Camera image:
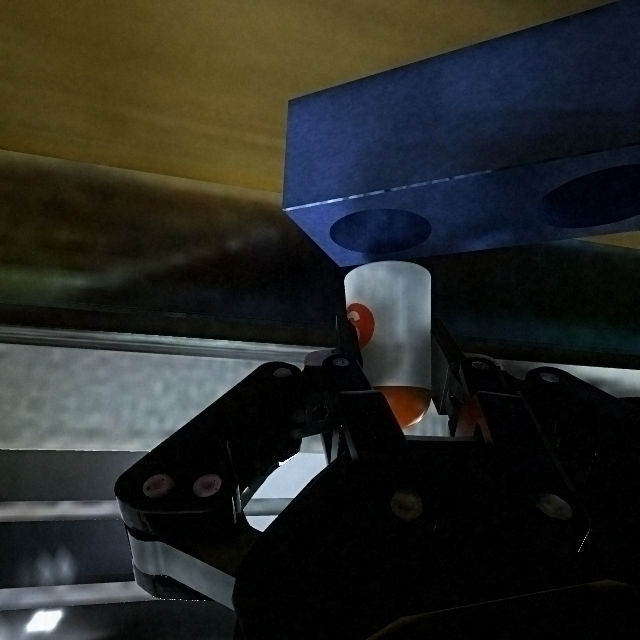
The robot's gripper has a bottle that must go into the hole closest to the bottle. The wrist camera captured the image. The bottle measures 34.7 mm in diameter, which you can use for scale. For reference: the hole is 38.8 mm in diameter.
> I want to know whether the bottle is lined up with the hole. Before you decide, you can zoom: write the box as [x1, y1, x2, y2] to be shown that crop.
[240, 130, 580, 470]
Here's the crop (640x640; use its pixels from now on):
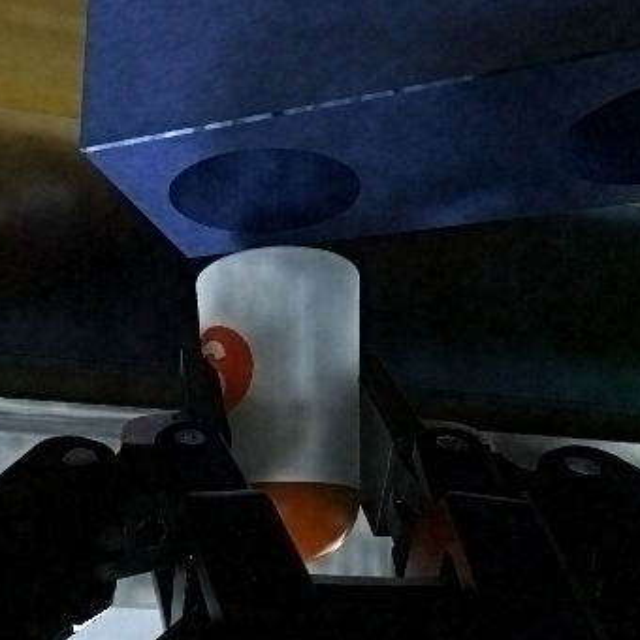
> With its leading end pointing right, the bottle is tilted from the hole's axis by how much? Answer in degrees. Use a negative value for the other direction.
-1
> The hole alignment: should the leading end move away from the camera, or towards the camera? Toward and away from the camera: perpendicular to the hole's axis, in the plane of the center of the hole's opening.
Towards
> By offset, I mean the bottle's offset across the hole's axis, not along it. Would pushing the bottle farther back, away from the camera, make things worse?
Yes
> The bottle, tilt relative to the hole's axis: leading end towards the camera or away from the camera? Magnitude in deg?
Away, 4°
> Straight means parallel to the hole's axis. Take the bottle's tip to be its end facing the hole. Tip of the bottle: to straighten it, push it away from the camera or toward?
Toward
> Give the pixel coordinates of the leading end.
(276, 280)
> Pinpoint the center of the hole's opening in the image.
(263, 195)
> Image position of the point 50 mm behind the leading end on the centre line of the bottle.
(285, 513)
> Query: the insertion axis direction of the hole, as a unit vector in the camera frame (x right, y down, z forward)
[0.03, -0.97, 0.24]
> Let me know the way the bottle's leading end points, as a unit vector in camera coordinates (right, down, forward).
[0.02, -0.95, 0.31]
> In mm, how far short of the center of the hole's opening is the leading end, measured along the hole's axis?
14 mm
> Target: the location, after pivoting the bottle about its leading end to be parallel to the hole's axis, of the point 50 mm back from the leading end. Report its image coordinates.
(278, 515)
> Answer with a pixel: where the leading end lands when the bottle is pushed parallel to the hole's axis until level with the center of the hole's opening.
(276, 221)
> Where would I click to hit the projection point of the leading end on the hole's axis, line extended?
(263, 258)
